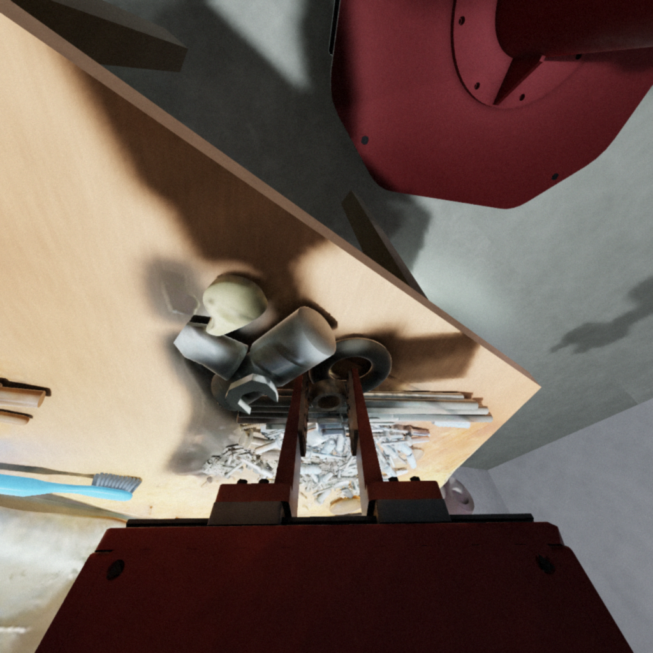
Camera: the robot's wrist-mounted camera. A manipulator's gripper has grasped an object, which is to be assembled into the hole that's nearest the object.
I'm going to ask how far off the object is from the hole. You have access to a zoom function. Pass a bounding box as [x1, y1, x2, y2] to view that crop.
[230, 310, 400, 480]
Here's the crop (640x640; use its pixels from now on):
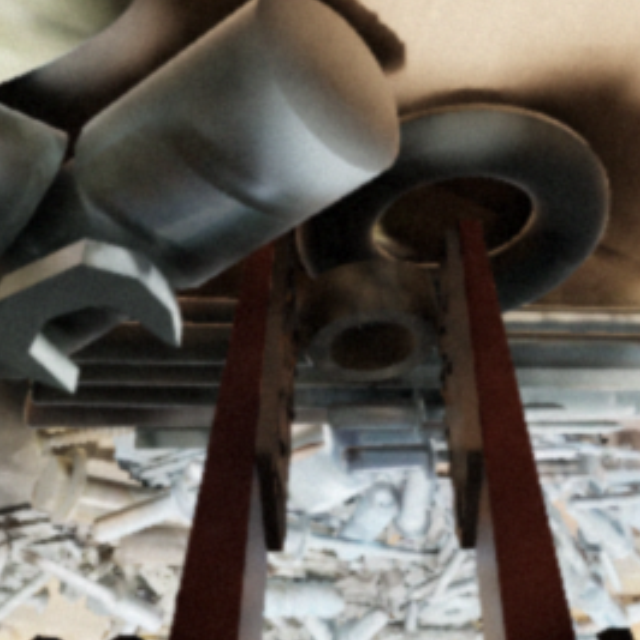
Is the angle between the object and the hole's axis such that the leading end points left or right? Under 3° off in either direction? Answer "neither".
neither
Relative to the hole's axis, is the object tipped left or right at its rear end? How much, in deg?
0°
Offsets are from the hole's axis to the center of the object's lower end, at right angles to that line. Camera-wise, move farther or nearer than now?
Nearer
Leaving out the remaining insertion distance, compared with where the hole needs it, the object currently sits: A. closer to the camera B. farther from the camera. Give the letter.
B
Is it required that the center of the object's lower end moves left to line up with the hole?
no
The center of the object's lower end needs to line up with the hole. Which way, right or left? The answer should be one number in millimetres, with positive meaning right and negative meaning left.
+16.4
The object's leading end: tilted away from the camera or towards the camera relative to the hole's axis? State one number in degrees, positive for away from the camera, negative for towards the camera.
-1
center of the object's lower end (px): (366, 302)
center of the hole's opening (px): (458, 246)
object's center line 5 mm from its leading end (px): (370, 329)
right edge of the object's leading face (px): (435, 290)
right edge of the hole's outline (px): (560, 228)
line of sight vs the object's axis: 56°
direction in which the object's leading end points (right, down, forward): [-0.11, -0.67, 0.73]
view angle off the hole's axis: 53°
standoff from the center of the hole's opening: 3.4 mm
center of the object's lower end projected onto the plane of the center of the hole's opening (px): (364, 285)
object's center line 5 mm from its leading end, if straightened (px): (370, 328)
